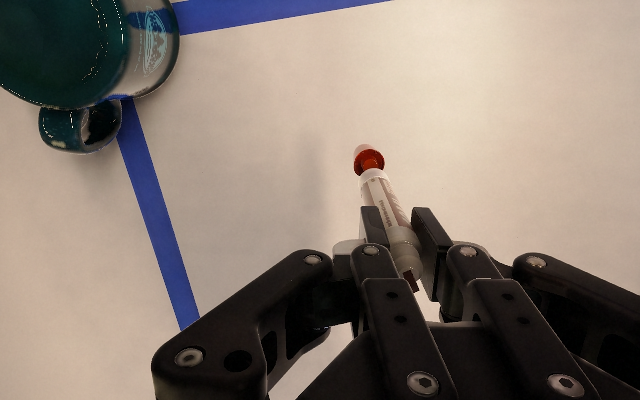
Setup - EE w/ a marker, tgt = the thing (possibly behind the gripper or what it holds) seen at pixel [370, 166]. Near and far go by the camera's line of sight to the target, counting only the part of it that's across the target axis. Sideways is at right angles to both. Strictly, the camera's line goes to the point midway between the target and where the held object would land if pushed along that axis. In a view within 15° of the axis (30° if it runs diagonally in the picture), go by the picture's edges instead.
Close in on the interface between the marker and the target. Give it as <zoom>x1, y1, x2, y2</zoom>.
<zoom>330, 130, 430, 230</zoom>
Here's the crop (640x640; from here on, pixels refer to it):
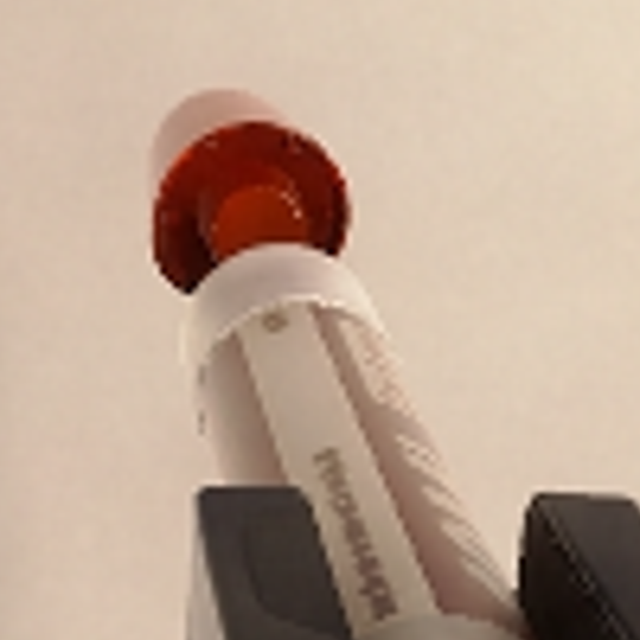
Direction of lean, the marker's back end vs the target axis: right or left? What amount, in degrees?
Left, 1 degree
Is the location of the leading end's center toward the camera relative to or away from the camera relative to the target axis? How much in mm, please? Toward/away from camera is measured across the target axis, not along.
Away, 9 mm
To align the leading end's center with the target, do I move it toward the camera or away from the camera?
Toward
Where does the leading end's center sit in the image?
[277, 336]
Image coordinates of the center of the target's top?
[260, 234]
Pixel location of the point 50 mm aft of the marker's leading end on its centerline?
[357, 548]
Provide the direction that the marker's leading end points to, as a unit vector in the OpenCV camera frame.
[0.00, -0.35, 0.94]
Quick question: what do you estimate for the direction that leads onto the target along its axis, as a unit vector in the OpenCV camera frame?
[-0.02, -0.34, 0.94]
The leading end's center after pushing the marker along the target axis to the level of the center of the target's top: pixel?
[275, 331]
